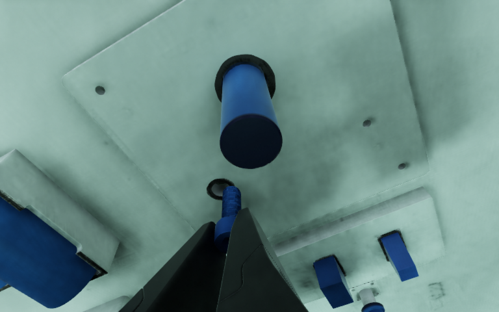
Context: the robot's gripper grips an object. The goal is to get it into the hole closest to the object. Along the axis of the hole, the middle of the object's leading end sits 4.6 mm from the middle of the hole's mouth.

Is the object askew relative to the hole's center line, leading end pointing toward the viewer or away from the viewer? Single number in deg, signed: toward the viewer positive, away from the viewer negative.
0
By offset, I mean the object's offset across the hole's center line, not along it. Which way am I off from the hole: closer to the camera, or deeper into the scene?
Closer to the camera.
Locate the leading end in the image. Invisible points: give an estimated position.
(231, 193)
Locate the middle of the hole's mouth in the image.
(221, 189)
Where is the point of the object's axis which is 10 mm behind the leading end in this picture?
(231, 209)
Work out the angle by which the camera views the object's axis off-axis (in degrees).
40 degrees
